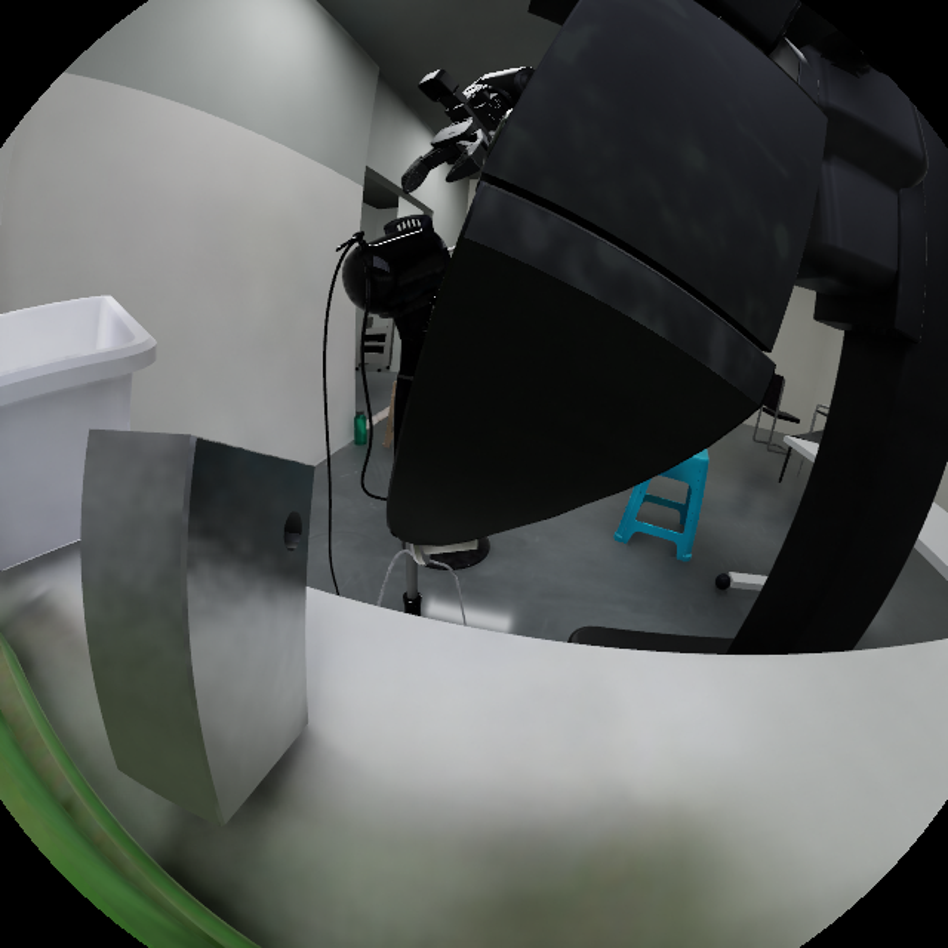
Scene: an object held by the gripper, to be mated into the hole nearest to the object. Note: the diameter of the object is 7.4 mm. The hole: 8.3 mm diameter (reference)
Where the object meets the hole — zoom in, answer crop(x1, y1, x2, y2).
crop(210, 430, 460, 680)
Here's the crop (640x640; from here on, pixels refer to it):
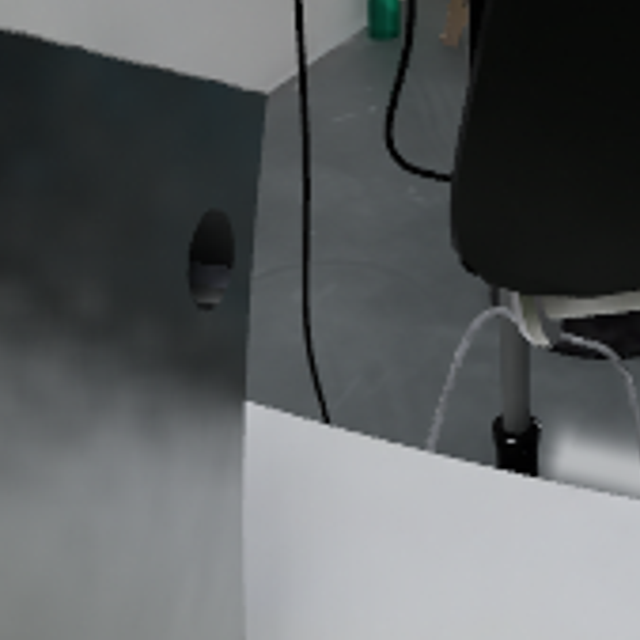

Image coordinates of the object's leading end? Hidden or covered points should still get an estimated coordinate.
(520, 295)

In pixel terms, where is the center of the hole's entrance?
(211, 259)

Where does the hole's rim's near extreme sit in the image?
(188, 256)

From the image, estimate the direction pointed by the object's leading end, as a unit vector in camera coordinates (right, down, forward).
[-0.98, 0.14, 0.12]

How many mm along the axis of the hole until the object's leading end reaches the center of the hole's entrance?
25.6 mm

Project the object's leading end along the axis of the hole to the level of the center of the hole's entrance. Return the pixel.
(187, 251)

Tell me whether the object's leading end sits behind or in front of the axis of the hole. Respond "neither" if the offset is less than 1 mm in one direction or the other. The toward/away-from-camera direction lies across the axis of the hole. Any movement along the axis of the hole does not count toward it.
In front

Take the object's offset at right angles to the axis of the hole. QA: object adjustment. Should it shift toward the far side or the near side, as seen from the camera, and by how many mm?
Far side, 4.4 mm

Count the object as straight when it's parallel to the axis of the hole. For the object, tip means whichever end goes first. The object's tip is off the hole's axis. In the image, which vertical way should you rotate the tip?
Up

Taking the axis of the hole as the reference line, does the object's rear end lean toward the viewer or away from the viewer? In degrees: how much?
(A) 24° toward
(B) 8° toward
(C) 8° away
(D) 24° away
B
